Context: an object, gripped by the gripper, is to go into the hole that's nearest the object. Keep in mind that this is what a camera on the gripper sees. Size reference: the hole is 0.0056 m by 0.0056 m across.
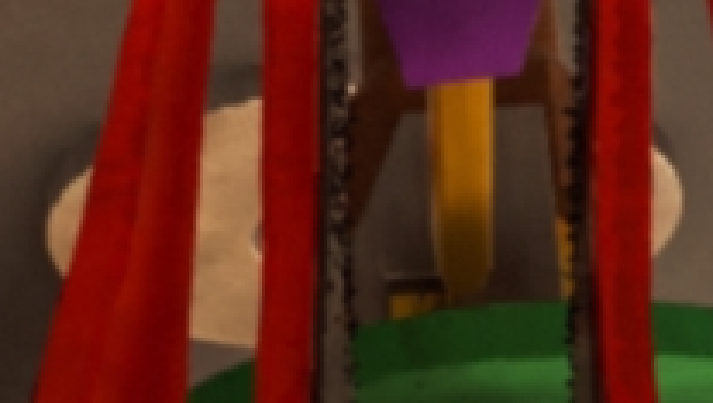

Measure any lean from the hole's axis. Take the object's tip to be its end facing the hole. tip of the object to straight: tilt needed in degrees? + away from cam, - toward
+8°

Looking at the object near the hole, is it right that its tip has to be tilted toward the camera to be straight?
No

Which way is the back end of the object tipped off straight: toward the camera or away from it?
The back end is tipped away from the camera.

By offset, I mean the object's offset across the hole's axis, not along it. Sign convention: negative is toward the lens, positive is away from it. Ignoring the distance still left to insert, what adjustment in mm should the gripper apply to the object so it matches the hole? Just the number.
-2

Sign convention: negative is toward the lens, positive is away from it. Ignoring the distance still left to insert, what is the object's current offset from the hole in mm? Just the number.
2

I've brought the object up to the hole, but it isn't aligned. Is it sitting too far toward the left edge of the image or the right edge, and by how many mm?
The right edge, 4 mm
